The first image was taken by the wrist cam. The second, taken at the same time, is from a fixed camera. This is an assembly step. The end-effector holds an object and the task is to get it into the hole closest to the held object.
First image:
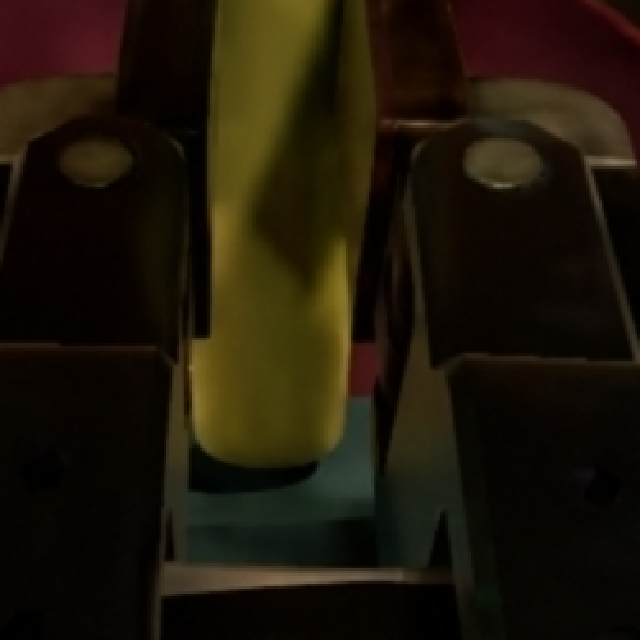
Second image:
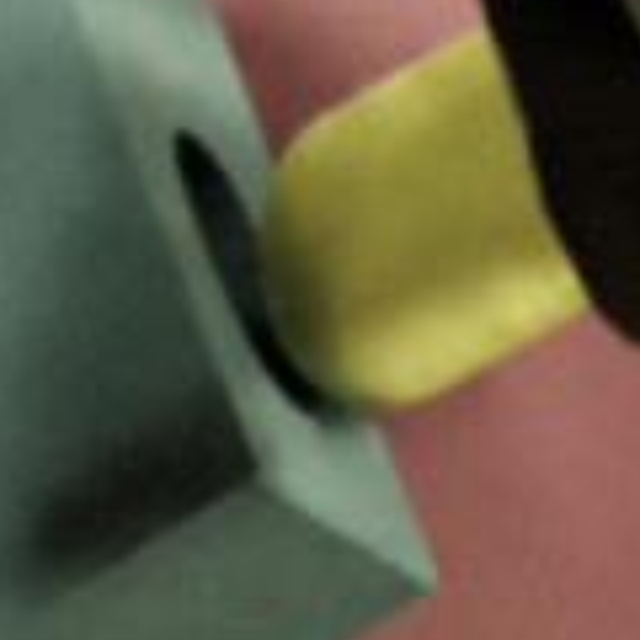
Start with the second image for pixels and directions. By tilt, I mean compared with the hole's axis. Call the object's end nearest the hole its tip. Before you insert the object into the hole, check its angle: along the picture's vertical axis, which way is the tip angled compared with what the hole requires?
Up

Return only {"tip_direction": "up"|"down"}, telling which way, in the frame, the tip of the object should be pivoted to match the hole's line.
{"tip_direction": "down"}

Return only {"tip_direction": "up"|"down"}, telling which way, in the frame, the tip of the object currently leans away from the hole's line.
{"tip_direction": "up"}

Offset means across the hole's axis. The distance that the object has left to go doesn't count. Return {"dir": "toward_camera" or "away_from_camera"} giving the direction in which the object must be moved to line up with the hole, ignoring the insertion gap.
{"dir": "away_from_camera"}

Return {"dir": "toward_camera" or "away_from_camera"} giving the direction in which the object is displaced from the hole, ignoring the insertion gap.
{"dir": "toward_camera"}

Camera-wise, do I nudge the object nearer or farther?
farther

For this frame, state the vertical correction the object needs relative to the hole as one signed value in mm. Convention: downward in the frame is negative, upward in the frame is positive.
+3.0 mm

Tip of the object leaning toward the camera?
No

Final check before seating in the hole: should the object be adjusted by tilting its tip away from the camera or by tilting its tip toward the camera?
It should be adjusted by tilting its tip 6° toward the camera.

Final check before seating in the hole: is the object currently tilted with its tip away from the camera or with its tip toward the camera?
It is tilted with its tip 6° away from the camera.
